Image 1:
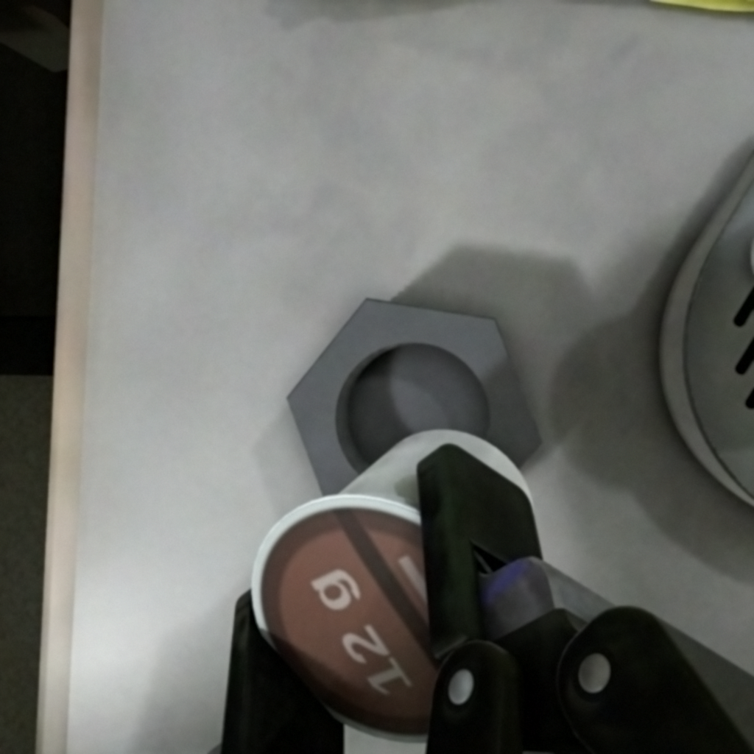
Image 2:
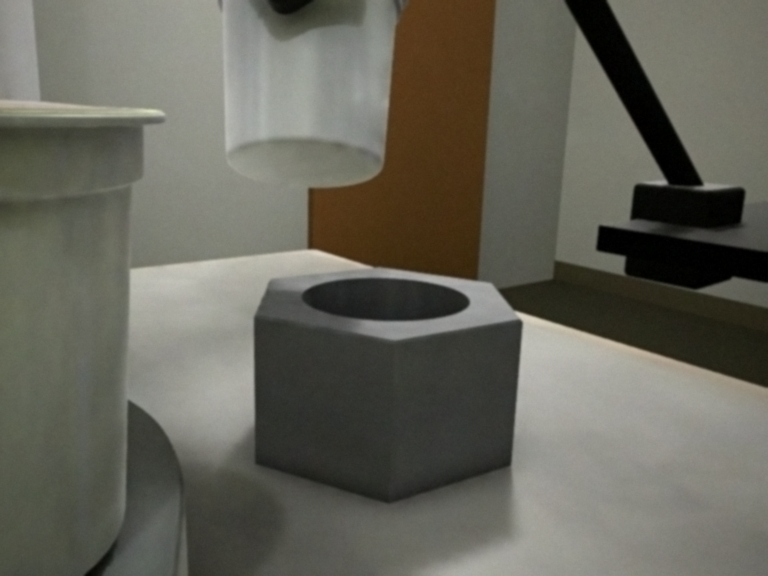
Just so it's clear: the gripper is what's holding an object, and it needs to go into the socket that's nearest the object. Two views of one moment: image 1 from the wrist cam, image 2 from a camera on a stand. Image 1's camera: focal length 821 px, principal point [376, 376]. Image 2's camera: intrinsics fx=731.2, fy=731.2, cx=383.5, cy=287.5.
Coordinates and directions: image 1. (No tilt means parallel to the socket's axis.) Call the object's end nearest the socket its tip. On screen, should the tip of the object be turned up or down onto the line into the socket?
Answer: down

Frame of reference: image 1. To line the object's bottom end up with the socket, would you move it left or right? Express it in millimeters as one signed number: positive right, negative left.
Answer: -12

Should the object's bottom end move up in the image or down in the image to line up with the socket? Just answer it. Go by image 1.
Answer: Up

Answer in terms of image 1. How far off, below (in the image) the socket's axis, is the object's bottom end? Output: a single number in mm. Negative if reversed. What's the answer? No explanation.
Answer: 16
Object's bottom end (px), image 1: [452, 504]
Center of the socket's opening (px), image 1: [411, 419]
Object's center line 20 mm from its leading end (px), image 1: [423, 550]
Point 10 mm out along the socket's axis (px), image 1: [407, 422]
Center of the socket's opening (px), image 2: [385, 297]
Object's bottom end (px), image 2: [305, 167]
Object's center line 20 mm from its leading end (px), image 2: [308, 85]
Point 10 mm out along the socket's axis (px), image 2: [387, 255]
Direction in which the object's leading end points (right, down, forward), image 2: [-0.02, 0.99, -0.15]
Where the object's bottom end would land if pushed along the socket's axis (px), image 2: [304, 290]
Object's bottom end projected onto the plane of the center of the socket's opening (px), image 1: [457, 484]

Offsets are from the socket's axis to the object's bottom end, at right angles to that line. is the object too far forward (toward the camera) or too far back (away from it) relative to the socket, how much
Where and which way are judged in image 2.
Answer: too far back, 5 mm

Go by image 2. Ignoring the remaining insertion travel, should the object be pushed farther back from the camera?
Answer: No.
